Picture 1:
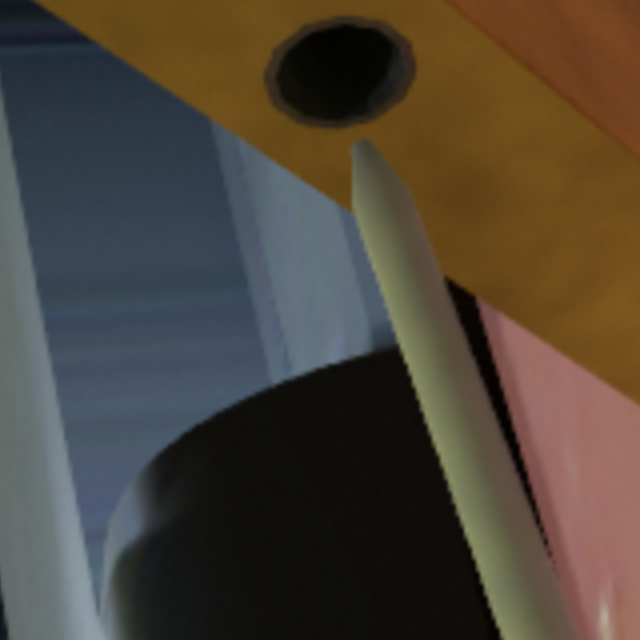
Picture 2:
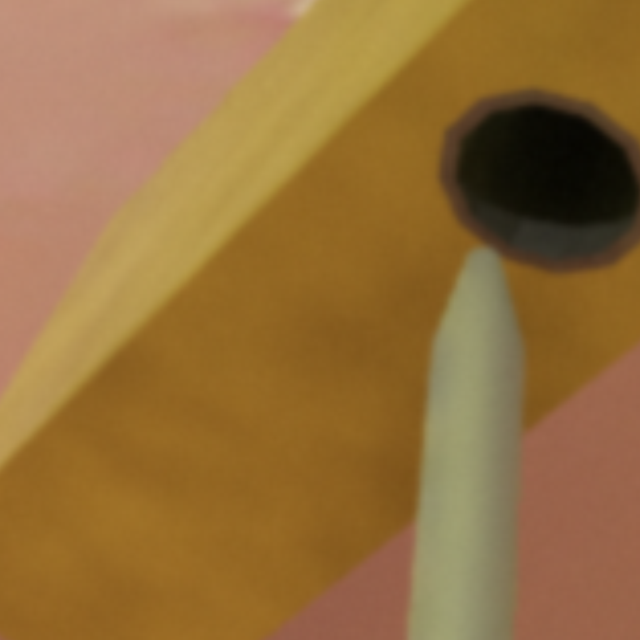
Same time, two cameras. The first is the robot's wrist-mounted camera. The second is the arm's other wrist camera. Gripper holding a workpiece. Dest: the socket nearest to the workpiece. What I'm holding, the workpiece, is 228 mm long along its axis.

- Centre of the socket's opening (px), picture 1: (341, 73)
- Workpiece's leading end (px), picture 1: (362, 148)
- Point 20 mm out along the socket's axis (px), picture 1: (403, 287)
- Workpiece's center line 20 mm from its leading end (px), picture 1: (423, 316)
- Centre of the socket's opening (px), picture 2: (547, 183)
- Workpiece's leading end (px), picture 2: (483, 260)
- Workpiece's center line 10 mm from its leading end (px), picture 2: (475, 396)
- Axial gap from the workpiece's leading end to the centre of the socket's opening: 5.6 mm
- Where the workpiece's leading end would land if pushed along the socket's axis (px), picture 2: (514, 189)
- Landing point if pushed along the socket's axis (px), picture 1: (346, 91)
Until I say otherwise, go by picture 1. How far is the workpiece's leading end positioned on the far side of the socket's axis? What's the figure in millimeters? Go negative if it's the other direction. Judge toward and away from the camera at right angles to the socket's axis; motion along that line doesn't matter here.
1.8
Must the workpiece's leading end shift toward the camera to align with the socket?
Yes
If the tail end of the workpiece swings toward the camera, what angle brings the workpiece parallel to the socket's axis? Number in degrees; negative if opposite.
-13
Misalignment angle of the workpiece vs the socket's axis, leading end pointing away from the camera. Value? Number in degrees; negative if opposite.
13
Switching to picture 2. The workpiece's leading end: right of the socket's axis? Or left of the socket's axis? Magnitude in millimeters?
1.3 mm left
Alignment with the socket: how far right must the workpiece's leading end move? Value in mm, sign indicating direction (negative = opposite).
1.3
